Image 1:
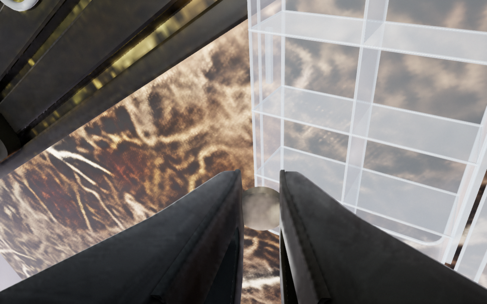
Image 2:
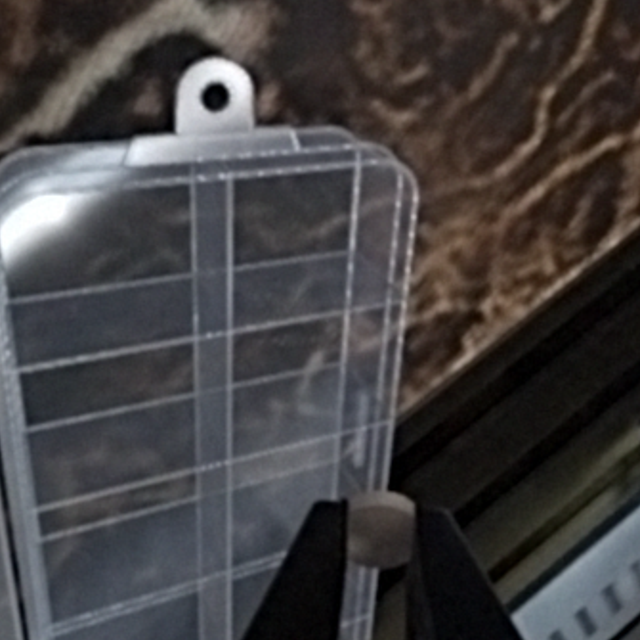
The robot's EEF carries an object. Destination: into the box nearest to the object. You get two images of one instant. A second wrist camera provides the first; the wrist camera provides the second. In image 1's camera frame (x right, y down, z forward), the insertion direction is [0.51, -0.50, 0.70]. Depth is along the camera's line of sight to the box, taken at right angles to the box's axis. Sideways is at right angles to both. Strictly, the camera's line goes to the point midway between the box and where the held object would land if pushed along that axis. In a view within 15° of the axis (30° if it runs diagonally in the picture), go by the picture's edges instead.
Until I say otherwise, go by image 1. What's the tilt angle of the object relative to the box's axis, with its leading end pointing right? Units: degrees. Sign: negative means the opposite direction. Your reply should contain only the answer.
-20

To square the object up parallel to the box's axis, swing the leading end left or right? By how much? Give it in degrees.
Right, 20°

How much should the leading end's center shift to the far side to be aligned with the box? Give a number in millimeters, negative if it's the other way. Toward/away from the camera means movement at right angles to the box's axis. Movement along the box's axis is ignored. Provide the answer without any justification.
-15.7

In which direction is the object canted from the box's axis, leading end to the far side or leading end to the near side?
Far side

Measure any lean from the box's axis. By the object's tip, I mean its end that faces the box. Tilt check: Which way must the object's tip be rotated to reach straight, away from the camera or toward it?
The tip must be rotated 18° toward the camera.

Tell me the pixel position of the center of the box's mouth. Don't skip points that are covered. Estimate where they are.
[300, 82]

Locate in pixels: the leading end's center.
[261, 202]

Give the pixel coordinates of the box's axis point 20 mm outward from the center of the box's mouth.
[265, 114]

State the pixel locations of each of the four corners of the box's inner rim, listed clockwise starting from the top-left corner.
[250, 31], [360, 47], [349, 133], [253, 109]

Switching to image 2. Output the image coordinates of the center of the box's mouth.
[311, 494]

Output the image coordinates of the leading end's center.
[378, 516]

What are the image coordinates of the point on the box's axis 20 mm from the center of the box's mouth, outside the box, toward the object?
[360, 579]

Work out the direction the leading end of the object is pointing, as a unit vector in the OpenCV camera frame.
[0.02, -0.46, 0.89]

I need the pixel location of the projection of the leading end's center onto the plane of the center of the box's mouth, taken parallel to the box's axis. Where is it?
[302, 402]

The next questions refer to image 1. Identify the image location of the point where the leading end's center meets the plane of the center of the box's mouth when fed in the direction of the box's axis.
[305, 148]

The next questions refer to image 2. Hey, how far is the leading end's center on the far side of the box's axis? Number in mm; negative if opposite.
-19.8

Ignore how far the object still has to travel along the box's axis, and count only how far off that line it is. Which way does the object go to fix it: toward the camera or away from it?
Away from the camera, 19.8 mm.
